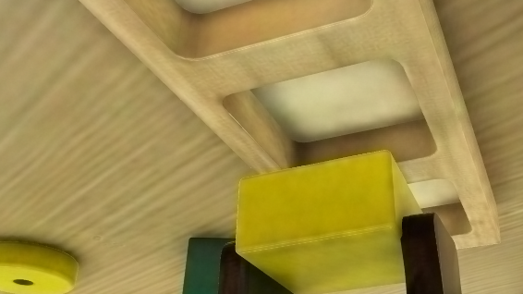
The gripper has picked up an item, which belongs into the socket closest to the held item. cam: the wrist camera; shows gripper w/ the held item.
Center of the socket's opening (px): [336, 129]
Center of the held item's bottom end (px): [337, 195]
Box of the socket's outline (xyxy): [214, 54, 440, 182]
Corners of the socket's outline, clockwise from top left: [214, 98], [398, 54], [440, 155], [293, 182]
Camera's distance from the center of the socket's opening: 13.6 cm
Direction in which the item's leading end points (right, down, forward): [-0.03, -0.89, 0.45]
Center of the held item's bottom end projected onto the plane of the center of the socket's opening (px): [337, 133]

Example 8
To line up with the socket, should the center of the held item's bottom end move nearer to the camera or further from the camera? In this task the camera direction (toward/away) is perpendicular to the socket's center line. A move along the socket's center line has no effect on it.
Nearer

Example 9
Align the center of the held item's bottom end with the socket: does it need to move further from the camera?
No

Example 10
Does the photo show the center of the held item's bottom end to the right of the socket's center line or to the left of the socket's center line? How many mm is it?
Right, 0.1 mm

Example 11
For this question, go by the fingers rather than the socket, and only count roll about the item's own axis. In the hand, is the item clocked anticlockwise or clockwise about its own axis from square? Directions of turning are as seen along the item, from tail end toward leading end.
Clockwise

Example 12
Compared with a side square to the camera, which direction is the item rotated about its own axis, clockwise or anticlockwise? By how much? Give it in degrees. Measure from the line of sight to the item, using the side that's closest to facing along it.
Anticlockwise, 19 degrees

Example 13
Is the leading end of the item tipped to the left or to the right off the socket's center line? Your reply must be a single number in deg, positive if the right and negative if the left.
-1
